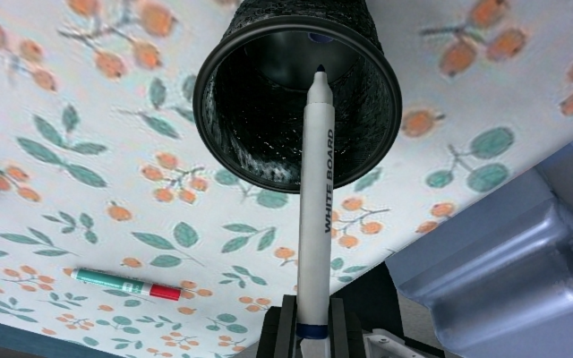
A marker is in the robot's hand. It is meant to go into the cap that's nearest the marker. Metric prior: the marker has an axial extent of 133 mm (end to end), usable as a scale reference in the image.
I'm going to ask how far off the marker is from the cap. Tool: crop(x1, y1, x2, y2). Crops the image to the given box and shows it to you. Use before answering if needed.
crop(270, 0, 400, 130)
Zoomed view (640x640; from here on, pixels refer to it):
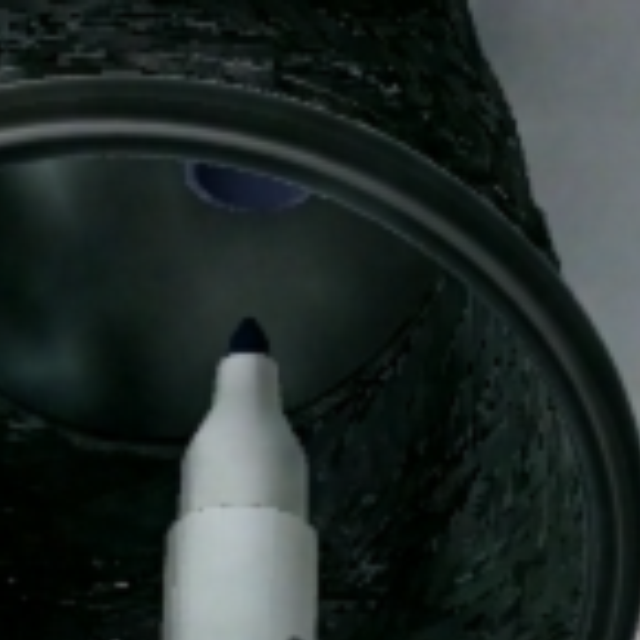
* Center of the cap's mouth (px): (255, 170)
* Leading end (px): (249, 321)
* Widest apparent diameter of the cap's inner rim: 122 px
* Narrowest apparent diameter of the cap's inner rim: 76 px
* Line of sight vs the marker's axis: 55°
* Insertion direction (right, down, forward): [0.05, -0.97, 0.23]
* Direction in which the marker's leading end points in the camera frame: [0.06, -0.96, 0.28]
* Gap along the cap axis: 20.4 mm
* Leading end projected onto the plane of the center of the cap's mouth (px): (254, 154)
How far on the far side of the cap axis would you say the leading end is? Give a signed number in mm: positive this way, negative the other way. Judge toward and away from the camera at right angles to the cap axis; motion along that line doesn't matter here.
-2.8
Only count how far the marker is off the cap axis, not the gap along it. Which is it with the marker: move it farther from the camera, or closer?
Move it farther from the camera, 2.8 mm.
